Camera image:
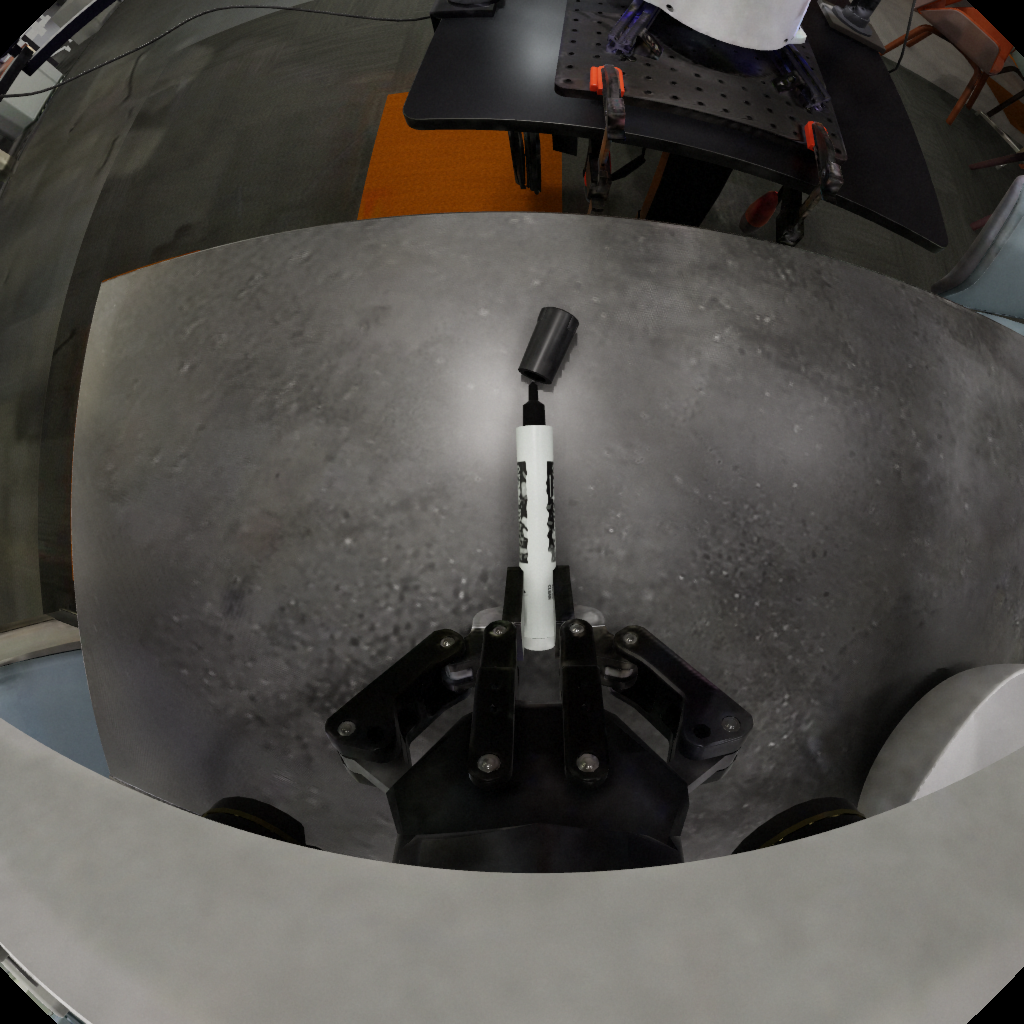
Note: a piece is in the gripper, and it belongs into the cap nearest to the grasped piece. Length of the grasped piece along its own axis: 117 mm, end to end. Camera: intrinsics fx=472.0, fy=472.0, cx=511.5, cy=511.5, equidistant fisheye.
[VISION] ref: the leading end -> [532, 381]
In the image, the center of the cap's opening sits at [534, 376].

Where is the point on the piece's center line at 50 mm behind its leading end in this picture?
[536, 494]

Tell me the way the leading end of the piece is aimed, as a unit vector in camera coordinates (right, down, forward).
[-0.02, -1.00, -0.03]

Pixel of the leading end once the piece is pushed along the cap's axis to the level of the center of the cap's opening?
[535, 375]

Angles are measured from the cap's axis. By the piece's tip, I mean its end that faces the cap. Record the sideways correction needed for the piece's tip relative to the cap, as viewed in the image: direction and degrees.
Right, 24°

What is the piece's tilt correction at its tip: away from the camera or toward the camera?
The tip needs 3° toward the camera.

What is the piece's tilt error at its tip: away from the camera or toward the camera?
The tip is off by 3° away from the camera.
